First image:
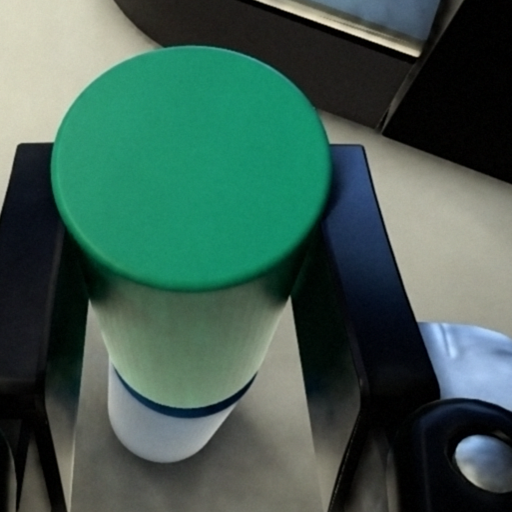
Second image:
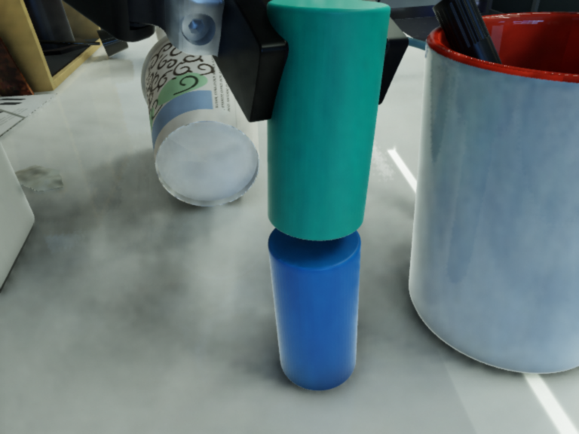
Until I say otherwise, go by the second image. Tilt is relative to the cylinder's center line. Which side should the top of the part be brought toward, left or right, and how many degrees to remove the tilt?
Left, 4.2°

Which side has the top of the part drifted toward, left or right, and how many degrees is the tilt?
Right, 4.2°

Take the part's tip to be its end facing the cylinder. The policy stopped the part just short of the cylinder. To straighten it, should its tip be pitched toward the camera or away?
Its tip should be pitched away from the camera.

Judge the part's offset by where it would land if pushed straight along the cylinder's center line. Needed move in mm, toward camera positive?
0.7 mm

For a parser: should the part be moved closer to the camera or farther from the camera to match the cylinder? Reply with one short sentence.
It should be moved closer to the camera.

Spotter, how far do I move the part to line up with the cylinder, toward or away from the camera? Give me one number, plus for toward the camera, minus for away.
+0.7 mm
